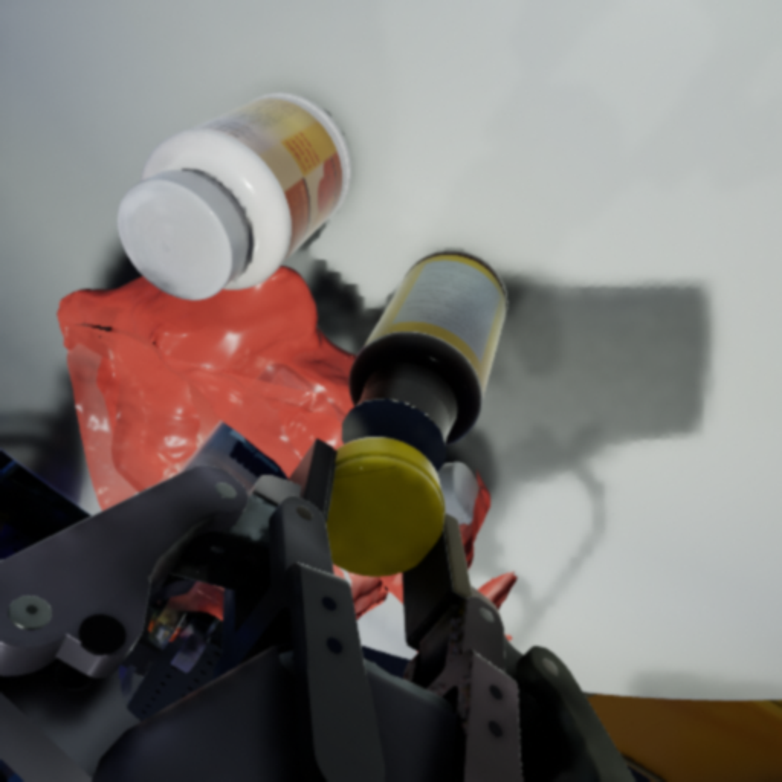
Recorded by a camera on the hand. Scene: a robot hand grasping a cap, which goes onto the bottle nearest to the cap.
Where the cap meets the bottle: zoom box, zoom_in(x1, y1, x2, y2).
zoom_in(280, 350, 500, 570)
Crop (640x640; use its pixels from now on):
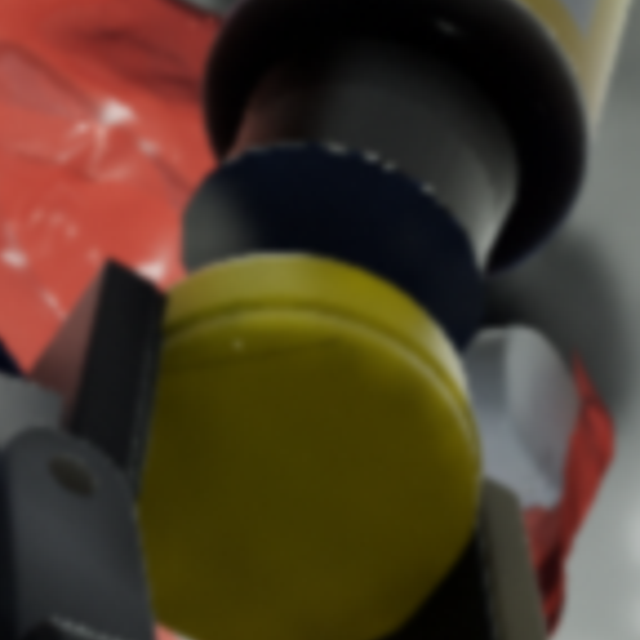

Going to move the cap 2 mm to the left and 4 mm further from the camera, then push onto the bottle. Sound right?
Not yet. That move goes the wrong way. Tilt the cap's rear end 11° to the left and 19° further from the camera, pivoting on its leading end. Shift the cap 2 mm to the left and 4 mm nearer to the camera. Then guide it straight on.
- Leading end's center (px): (282, 422)
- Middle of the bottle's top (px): (329, 273)
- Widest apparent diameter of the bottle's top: 320 px
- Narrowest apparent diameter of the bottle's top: 231 px
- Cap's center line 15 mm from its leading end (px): (279, 504)
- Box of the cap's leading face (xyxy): [94, 254, 468, 577]
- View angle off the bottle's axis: 44°
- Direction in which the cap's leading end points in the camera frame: [0.00, -0.37, 0.93]
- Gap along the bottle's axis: 20 mm
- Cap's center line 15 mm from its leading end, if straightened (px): (238, 528)
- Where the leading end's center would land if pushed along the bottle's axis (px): (332, 302)
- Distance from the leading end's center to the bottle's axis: 4 mm
